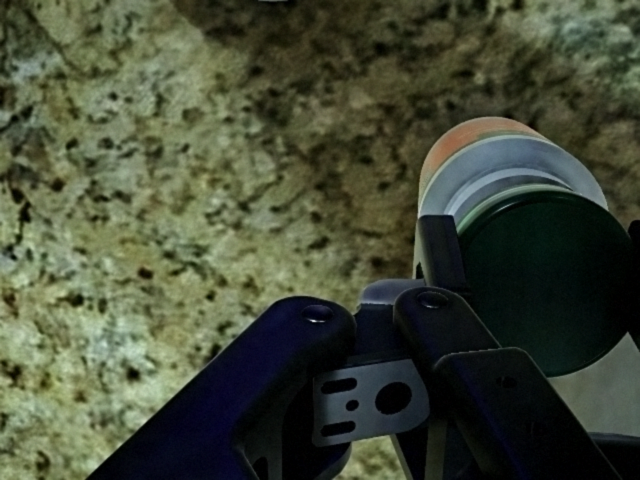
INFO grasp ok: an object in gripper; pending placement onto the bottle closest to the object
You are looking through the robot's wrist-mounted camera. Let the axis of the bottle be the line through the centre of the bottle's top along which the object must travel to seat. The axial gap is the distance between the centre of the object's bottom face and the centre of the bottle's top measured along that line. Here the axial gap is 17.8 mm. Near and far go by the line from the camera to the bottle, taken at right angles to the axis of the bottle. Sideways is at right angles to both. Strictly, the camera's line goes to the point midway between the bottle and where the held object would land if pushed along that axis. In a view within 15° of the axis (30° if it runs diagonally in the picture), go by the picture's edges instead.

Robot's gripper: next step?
Swing the object's rear end 4° to the left, pivoting on its leading end. Then slide it straight on.
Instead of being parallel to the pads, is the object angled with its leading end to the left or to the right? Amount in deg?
0°
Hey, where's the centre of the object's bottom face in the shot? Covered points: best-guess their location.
(530, 272)
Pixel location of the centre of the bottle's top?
(522, 252)
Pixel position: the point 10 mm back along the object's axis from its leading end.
(540, 284)
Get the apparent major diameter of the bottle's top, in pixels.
161
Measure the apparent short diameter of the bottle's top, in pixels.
149
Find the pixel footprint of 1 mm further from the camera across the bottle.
4.0
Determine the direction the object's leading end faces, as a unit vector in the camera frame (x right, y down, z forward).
[0.07, -0.19, 0.98]
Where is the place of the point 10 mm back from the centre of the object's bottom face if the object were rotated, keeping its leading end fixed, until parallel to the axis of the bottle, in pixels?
(537, 285)
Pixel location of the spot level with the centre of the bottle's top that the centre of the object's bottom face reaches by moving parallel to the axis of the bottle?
(520, 253)
